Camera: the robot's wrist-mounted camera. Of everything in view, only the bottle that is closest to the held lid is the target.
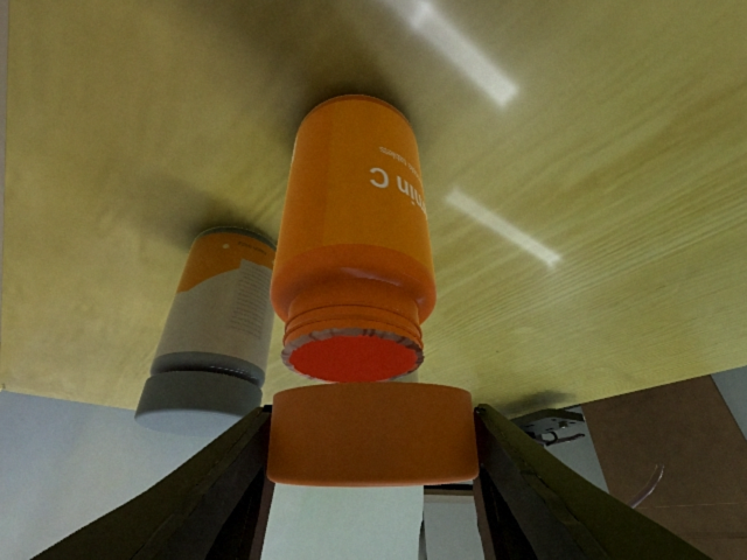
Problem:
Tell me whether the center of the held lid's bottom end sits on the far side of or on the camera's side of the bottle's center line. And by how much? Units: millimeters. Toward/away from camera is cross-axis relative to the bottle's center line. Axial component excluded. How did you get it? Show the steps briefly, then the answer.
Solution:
Leading end at (372, 397), bottle at (353, 362)
Gap along the axis ≈ 10.7 mm
Pushed straight on, it lands at (371, 358)
Its miss has a component of 4.1 px towards the camera
Scale that way ≈ 1.36 px/mm
Offset = 4.1 / 1.36 = 3.0 mm
So: camera's side, 3.0 mm
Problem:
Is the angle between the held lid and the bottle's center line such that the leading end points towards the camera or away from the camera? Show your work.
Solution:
Leading end at (372, 397)
10 mm back along its center line: (372, 438)
If it were straight, that would be at (372, 438)
The difference has a component of 1.4 px away from the camera
At about 0.84 px/mm, that's 1.4 / 0.84 = 1.7 mm
Its tail end leans asin(1.7 / 10) = 10° that way, so its leading end points towards the camera
So: towards
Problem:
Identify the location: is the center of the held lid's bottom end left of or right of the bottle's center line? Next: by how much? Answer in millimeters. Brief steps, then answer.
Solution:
Leading end at (372, 397), bottle at (353, 362)
Gap along the axis ≈ 10.7 mm
Pushed straight on, it lands at (371, 358)
Its miss has a component of 18.3 px right
Scale that way ≈ 3.56 px/mm
Offset = 18.3 / 3.56 = 5.1 mm
So: right, 5.1 mm
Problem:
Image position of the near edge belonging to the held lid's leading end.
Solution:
(375, 381)
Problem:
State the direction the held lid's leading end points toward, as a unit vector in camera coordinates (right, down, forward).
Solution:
[-0.01, -0.91, 0.42]
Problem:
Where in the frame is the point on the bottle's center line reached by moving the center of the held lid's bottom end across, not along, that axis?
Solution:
(352, 400)
